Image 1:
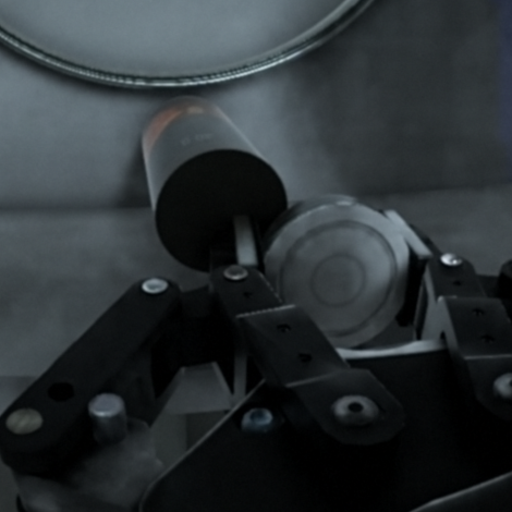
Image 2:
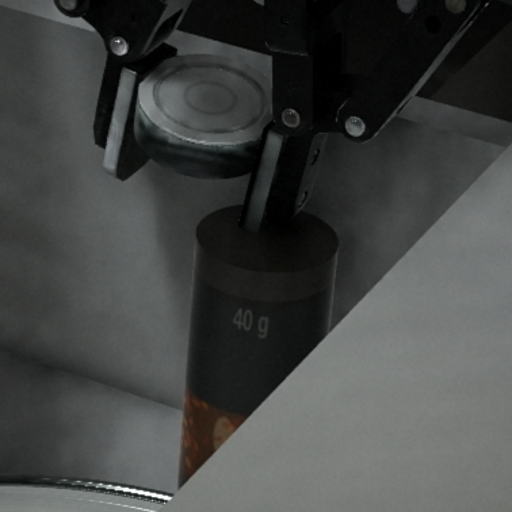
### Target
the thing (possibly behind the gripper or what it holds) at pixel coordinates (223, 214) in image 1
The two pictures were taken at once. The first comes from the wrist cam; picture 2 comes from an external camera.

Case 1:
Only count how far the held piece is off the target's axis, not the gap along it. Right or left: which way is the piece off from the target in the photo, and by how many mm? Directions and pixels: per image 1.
Right, 25 mm
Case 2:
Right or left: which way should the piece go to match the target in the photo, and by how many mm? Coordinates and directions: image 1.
Left, 25 mm
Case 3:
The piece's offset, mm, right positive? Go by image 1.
25 mm
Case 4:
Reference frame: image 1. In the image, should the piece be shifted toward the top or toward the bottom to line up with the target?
Toward the top
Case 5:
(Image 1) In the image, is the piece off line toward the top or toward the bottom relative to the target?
Toward the bottom
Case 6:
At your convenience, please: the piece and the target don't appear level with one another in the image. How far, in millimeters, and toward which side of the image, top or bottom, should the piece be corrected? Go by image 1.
Toward the top, 9 mm
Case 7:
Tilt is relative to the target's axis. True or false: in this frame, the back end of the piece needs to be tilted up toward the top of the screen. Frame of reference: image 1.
False
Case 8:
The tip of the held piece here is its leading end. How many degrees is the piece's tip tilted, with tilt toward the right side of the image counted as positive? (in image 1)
8°
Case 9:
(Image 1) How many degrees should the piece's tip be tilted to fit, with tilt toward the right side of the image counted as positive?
-8°
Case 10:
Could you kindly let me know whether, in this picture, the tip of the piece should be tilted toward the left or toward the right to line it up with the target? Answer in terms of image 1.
The tip should be tilted toward the left.
